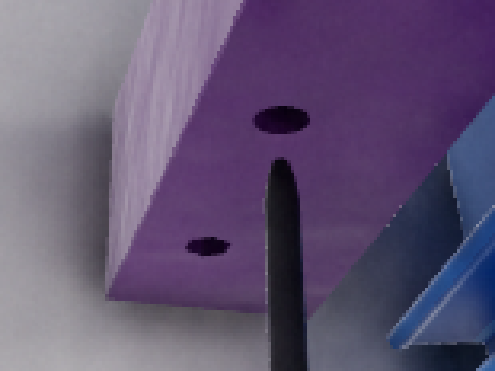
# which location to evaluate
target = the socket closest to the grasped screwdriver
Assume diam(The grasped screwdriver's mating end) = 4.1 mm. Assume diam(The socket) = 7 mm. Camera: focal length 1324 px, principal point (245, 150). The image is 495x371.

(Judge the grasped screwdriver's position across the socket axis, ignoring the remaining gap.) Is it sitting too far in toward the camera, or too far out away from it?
Too far in toward the camera

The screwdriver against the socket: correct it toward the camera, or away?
away

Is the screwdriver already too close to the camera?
Yes

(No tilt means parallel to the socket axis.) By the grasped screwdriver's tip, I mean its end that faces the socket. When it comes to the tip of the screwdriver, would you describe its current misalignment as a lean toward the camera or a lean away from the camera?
Away

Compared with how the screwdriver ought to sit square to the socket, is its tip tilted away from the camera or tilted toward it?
Away from the camera

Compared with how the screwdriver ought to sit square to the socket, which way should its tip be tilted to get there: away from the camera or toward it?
Toward it
